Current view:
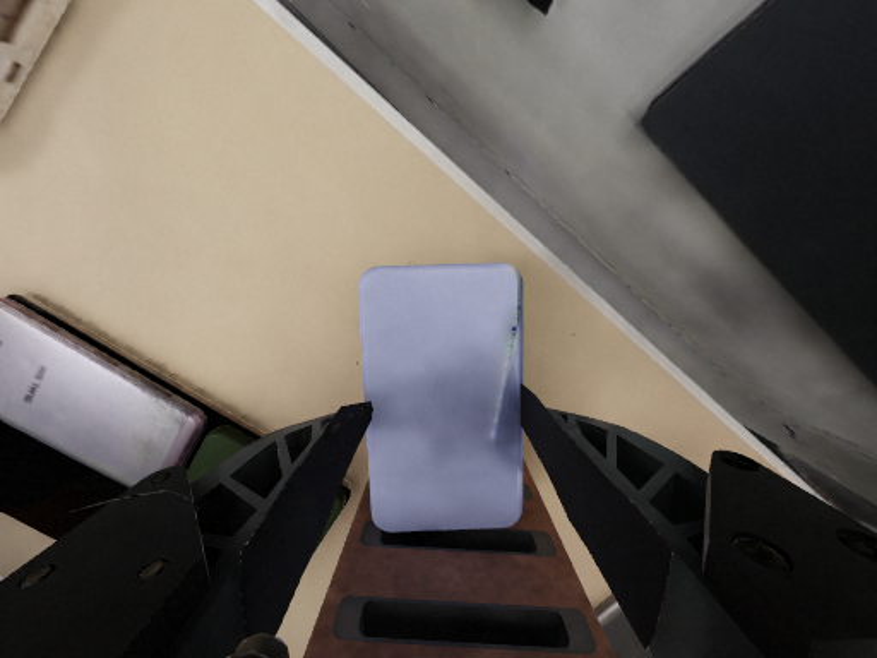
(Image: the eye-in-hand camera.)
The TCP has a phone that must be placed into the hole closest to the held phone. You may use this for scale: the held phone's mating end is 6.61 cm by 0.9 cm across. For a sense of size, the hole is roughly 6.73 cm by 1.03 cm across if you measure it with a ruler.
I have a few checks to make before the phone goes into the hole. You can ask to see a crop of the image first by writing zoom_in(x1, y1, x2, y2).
zoom_in(170, 148, 680, 658)
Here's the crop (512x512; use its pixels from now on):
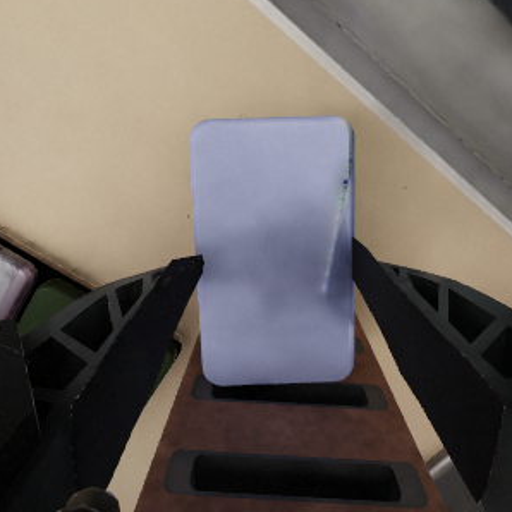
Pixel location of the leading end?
(278,378)
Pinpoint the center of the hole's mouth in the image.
(289,391)
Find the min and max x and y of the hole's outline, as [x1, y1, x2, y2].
[210, 378, 368, 406]
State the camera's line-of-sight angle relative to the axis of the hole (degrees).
45
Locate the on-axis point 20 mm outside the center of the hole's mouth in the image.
(292,350)
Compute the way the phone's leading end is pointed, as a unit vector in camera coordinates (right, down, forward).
[0.03, 0.99, 0.11]
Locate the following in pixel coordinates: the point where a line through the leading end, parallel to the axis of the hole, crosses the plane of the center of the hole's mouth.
(278,383)
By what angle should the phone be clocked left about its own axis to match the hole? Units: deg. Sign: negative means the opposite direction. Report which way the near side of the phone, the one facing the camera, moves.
1
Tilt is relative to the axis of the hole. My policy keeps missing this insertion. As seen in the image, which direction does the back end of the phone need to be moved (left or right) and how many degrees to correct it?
Right, 5 degrees
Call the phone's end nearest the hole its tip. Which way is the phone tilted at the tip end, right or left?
Right
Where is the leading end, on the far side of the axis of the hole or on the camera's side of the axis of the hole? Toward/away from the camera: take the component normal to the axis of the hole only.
Far side
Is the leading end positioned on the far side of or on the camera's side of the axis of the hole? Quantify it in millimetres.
3.6 mm to the far side
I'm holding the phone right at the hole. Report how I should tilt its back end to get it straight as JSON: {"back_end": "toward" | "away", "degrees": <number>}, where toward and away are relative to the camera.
{"back_end": "toward", "degrees": 2}
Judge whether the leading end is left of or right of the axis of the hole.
Left
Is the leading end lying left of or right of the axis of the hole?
Left
